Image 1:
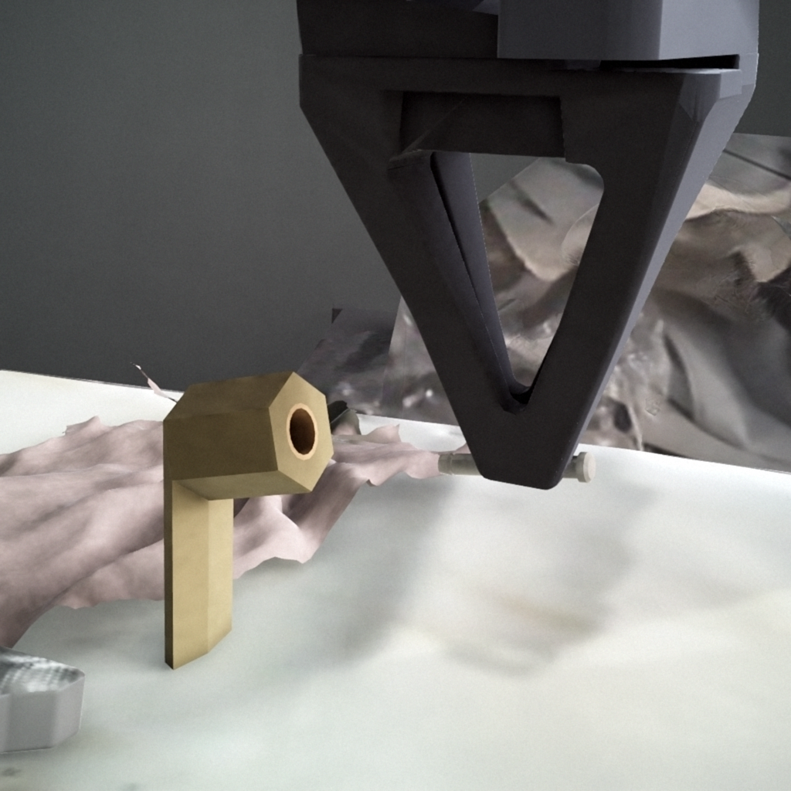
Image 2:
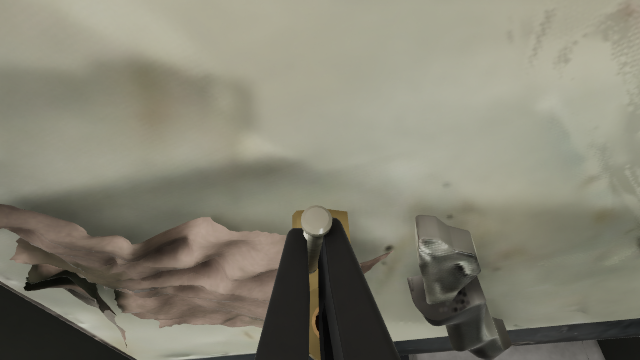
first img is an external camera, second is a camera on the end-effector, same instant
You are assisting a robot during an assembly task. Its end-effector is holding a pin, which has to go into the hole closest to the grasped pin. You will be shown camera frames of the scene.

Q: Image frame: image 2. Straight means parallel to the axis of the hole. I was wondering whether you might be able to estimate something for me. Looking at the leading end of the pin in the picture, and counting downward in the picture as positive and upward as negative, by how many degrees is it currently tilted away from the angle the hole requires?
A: +6°
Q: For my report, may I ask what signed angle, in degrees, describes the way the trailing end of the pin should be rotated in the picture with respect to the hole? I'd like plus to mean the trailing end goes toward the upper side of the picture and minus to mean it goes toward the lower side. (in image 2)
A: -6°
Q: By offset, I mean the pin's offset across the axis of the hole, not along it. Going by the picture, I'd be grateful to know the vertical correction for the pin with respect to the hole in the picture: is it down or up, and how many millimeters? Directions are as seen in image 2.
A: Down, 11 mm
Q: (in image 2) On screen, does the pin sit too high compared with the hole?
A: Yes
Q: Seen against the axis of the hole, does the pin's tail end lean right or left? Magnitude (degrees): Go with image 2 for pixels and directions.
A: Right, 1 degree
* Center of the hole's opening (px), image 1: (302, 431)
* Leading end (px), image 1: (441, 464)
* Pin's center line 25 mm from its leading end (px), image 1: (567, 467)
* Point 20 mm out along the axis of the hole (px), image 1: (393, 421)
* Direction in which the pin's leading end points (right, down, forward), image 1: [-0.88, 0.01, 0.47]
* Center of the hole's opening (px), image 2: (331, 321)
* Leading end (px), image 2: (309, 267)
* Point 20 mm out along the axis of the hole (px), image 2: (337, 315)
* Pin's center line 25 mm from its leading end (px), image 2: (315, 227)
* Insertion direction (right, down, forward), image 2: [-0.05, 0.38, 0.92]
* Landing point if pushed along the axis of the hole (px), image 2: (306, 283)
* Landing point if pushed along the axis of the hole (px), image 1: (331, 473)
